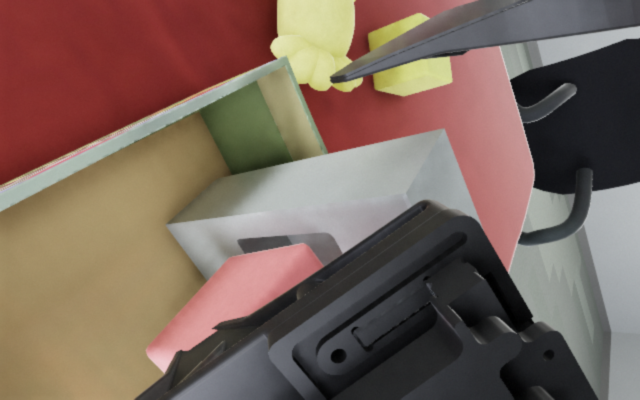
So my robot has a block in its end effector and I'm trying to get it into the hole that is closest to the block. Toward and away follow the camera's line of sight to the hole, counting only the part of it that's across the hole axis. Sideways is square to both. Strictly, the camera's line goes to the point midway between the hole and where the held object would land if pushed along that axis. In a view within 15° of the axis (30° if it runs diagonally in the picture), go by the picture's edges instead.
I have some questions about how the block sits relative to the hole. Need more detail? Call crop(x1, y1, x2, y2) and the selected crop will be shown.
crop(190, 120, 470, 400)
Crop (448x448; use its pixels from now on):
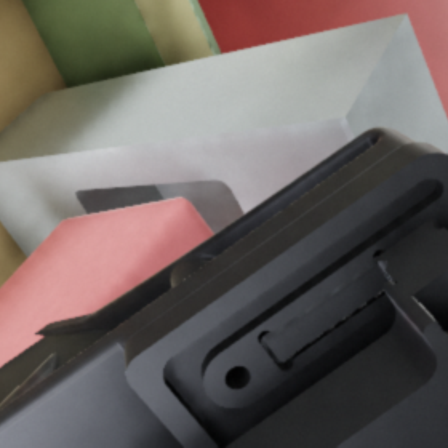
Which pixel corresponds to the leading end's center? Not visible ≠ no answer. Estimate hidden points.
(180, 281)
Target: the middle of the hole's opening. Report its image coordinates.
(190, 265)
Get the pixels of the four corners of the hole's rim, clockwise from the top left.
(71, 190), (225, 179), (318, 344), (165, 328)
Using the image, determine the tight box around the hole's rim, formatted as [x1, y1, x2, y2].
[71, 179, 318, 344]
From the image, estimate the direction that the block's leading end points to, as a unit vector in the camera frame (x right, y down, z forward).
[0.50, -0.60, 0.62]
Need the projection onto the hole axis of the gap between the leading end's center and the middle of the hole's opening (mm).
7.4 mm
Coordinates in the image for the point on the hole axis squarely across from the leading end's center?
(178, 282)
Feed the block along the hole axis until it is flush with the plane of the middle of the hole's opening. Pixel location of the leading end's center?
(192, 263)
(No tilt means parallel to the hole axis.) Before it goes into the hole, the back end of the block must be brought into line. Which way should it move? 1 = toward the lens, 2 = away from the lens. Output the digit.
1
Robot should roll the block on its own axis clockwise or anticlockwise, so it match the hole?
clockwise
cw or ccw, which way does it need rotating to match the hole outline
cw
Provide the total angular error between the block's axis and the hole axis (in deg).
3°
